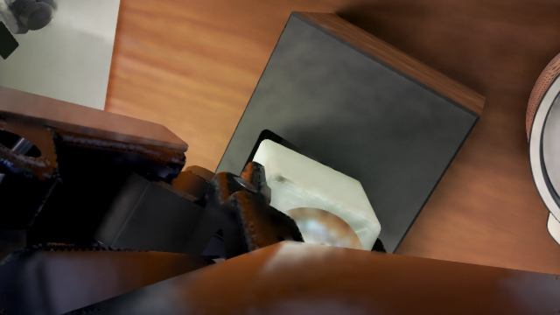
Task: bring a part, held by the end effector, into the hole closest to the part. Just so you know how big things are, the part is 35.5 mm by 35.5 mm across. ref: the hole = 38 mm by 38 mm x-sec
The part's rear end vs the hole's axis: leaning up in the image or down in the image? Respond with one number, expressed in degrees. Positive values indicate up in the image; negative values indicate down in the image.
6

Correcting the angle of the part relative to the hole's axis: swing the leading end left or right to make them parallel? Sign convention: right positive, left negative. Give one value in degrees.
21

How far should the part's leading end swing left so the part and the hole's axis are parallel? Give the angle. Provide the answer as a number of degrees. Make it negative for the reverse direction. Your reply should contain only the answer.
-21

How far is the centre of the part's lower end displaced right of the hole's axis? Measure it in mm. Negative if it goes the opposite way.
4.5

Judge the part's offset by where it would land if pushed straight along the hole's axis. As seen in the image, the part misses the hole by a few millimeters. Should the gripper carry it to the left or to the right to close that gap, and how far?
To the left, 4.5 mm

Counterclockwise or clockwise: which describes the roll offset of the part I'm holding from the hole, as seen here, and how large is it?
Counterclockwise, 3°.

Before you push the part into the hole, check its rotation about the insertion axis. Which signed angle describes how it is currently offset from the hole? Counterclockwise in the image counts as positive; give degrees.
+3°

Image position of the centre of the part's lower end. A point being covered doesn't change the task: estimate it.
(290, 209)

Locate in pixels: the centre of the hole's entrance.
(286, 202)

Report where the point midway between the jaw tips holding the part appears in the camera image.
(294, 232)

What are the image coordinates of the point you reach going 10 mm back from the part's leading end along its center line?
(291, 215)

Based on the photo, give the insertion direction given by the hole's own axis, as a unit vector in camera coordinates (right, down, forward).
[0.33, -0.20, 0.92]

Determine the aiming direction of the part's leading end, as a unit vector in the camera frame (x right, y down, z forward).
[-0.04, -0.11, 0.99]

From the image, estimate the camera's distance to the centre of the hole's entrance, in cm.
21.5 cm

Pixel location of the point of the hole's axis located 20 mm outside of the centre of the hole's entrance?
(266, 219)

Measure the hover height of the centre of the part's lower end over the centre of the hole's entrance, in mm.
9.7 mm

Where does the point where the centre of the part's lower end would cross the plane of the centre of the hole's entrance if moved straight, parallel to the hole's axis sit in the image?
(299, 201)

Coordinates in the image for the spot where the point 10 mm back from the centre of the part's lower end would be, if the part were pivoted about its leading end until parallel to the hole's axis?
(280, 218)

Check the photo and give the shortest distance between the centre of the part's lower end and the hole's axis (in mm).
4.5 mm
